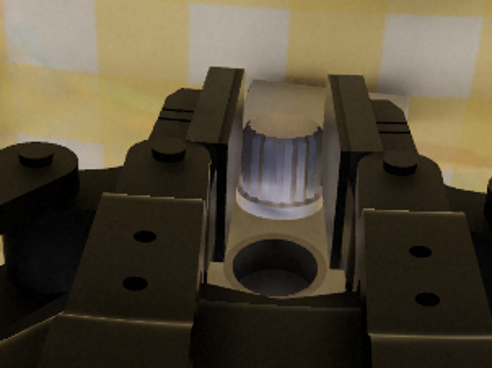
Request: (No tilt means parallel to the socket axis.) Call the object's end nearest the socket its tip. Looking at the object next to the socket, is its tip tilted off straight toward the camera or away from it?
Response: Its tip is tilted off toward the camera.

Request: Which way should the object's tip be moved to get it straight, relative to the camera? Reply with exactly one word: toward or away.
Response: away

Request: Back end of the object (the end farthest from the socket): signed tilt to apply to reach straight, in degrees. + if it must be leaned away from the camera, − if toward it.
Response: -13°
